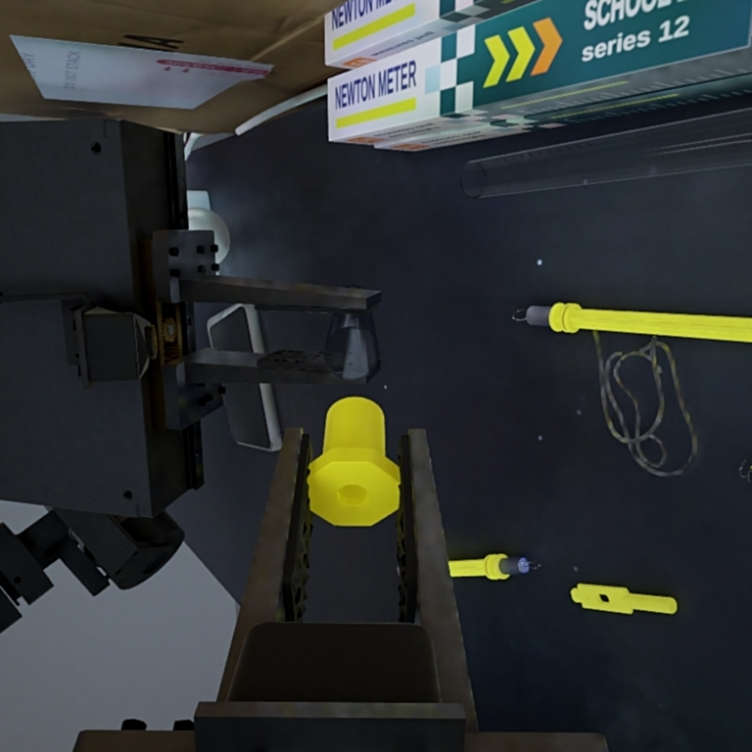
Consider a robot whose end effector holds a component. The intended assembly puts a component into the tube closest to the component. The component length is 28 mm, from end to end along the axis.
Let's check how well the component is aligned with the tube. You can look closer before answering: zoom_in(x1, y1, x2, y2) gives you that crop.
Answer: zoom_in(180, 230, 460, 510)
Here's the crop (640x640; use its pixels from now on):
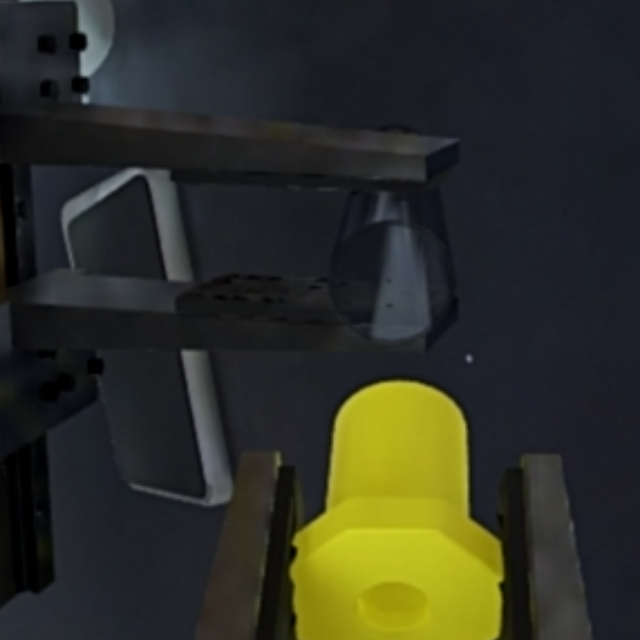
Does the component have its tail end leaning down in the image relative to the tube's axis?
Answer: Yes
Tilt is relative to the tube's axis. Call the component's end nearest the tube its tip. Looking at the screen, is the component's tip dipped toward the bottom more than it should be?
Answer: No
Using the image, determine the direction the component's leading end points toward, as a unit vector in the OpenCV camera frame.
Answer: [0.00, -0.62, 0.79]
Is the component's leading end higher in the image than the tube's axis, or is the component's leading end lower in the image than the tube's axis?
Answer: Lower
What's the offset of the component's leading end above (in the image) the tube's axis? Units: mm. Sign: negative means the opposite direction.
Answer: -10.3
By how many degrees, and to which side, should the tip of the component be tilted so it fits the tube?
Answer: 2° to the left
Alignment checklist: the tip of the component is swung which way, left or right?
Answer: right
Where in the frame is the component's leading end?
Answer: (400, 429)
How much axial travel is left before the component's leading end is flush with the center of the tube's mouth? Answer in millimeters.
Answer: Hard to tell from nearly end-on: probably 35 to 57 mm. A side view would settle it.
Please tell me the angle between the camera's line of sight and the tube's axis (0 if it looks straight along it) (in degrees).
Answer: 12
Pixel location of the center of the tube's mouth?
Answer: (391, 283)
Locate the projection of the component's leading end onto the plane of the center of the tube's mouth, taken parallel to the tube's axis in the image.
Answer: (400, 351)
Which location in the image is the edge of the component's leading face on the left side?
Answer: (335, 429)
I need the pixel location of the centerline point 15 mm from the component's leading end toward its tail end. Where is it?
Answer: (397, 517)
